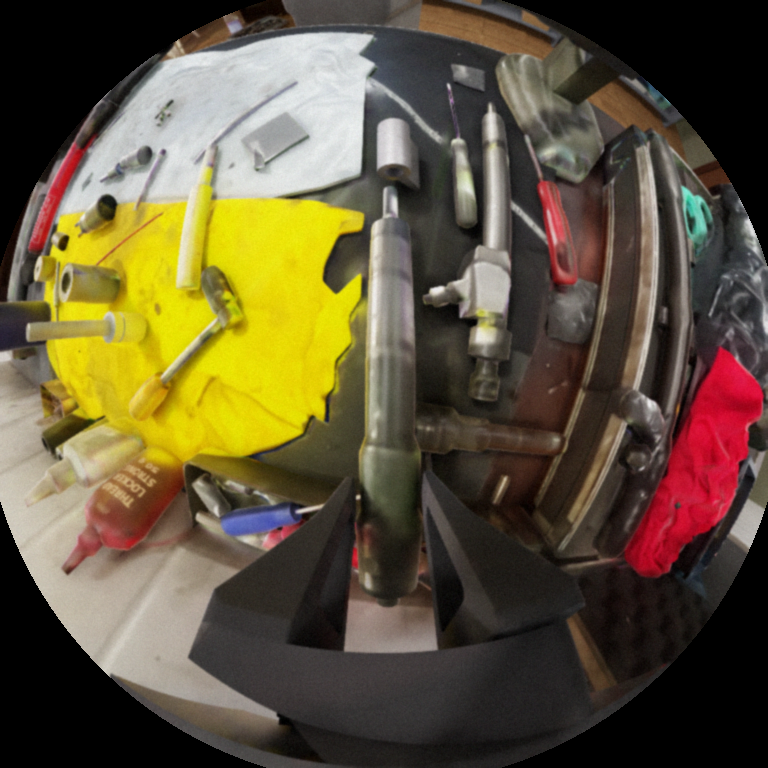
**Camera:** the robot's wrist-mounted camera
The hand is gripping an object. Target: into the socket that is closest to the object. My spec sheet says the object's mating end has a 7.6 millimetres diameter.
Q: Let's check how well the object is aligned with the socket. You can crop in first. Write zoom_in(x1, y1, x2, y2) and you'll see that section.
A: zoom_in(340, 140, 440, 240)
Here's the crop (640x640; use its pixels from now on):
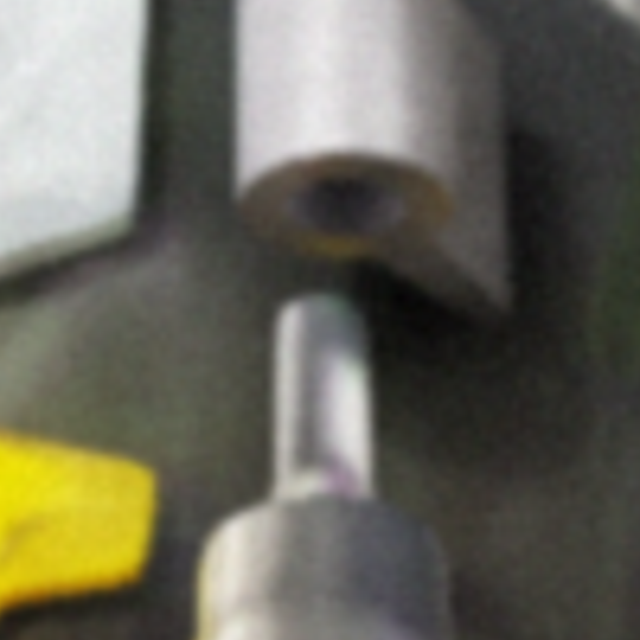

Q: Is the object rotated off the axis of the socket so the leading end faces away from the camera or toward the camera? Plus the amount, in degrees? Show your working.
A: If it were straight, the object would be seen about 61° from end-on
It's seen about 45° from end-on
Its back end leans 61 - 45 = 16° toward the camera, so its leading end points away from the camera
So: away, 16°

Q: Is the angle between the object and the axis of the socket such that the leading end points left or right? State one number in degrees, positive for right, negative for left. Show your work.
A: Leading end at (322, 318)
30 mm back along its center line: (324, 582)
If it were straight, that would be at (322, 628)
The difference has a component of 2.3 px right
At about 12.69 px/mm, that's 2.3 / 12.69 = 0.2 mm
Its back end leans asin(0.2 / 30) = 0° that way
So: 0

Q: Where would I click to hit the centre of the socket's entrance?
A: (345, 208)

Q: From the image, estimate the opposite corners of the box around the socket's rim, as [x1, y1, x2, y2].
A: [286, 178, 406, 236]

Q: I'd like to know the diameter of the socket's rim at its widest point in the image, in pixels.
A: 120 px

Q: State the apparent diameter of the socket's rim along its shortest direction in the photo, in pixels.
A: 59 px

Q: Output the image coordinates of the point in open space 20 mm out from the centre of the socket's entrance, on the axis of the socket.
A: (347, 392)

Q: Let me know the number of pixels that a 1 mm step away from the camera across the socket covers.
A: 5.6

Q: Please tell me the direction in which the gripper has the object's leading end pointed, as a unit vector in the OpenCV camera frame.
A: [0.00, -1.00, 0.08]
